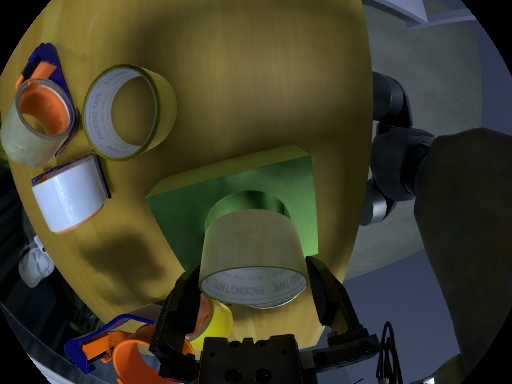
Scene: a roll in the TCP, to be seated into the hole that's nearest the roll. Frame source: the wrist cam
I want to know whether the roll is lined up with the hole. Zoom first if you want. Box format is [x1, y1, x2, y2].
[180, 170, 340, 330]
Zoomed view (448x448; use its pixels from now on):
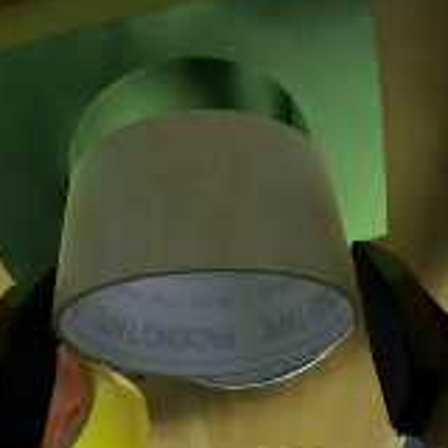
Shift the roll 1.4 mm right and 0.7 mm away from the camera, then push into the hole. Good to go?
No. That move goes the wrong way. Tilt the roll's back end 5° right and 15° toward the camera, pivoting on its leading end. Move the roll 1.4 mm left and 0.7 mm away from the camera. Then slide it straight in.
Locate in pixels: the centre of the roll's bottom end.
(201,199)
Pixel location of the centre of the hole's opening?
(192,169)
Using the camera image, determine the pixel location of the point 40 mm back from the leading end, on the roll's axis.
(206,320)
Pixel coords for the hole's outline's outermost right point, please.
(311,149)
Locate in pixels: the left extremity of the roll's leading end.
(74,206)
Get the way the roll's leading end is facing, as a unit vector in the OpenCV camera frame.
[-0.05, -0.64, 0.76]
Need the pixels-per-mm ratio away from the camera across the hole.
2.4
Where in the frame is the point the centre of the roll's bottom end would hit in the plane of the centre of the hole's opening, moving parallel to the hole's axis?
(196,167)
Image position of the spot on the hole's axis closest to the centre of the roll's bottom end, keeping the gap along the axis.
(197,202)
